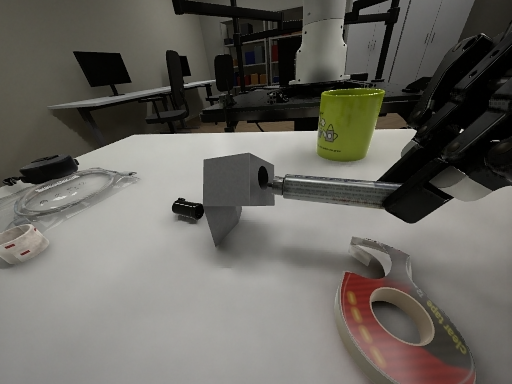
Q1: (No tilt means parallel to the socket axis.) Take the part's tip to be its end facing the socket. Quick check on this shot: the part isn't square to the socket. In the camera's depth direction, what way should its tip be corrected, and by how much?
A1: Away from the camera, 13.9°
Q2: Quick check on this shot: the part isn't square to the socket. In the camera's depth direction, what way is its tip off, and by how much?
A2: Toward the camera, 13.9°
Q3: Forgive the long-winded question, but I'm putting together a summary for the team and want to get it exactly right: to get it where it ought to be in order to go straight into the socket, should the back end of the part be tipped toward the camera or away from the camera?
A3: Toward
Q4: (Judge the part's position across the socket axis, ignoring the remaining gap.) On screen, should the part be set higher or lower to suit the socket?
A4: higher
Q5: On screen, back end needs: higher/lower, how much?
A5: Higher, 8.8°
